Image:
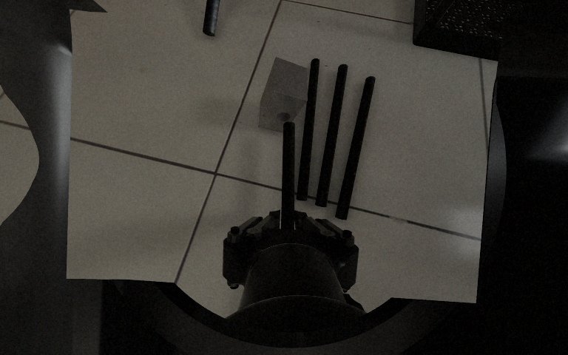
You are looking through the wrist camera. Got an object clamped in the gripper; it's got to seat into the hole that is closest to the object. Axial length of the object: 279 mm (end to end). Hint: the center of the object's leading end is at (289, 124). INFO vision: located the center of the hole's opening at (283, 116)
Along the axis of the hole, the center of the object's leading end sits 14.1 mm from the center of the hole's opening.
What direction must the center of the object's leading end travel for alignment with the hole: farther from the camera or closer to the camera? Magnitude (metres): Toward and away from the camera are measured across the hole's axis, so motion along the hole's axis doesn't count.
Unclear from this view: probably between 0.0070 m closer and 0.0040 m farther. A closer look or another angle would help.

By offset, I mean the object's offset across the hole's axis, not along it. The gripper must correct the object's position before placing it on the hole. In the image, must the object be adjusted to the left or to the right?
To the left

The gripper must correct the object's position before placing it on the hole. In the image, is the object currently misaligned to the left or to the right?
To the right

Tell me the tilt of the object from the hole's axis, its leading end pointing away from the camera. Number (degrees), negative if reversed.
-0.5

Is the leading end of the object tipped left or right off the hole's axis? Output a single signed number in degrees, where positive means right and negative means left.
-0.4
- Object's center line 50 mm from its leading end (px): (288, 155)
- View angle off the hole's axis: 54.5 deg
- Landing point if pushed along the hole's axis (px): (289, 117)
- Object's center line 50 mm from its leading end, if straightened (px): (288, 155)
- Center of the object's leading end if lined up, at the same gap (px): (283, 124)
